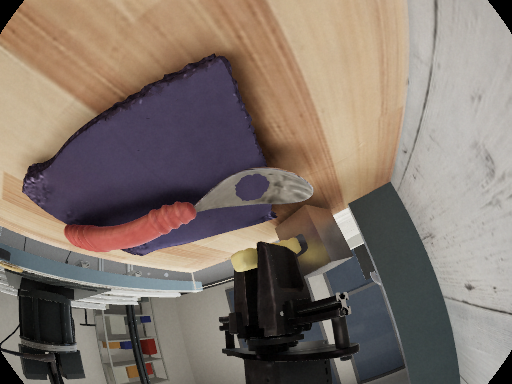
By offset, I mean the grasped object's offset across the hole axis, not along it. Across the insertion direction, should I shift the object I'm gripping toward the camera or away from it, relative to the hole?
I should shift it toward the camera.
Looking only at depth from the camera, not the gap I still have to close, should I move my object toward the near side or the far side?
Toward the near side.
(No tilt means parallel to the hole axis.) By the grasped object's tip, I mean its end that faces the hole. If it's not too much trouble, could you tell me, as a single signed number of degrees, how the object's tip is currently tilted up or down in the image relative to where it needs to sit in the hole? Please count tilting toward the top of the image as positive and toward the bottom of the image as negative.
+7.8°
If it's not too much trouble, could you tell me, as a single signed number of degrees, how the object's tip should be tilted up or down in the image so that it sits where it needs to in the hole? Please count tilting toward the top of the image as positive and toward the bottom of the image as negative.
-7.8°
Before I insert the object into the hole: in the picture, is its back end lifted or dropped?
Dropped
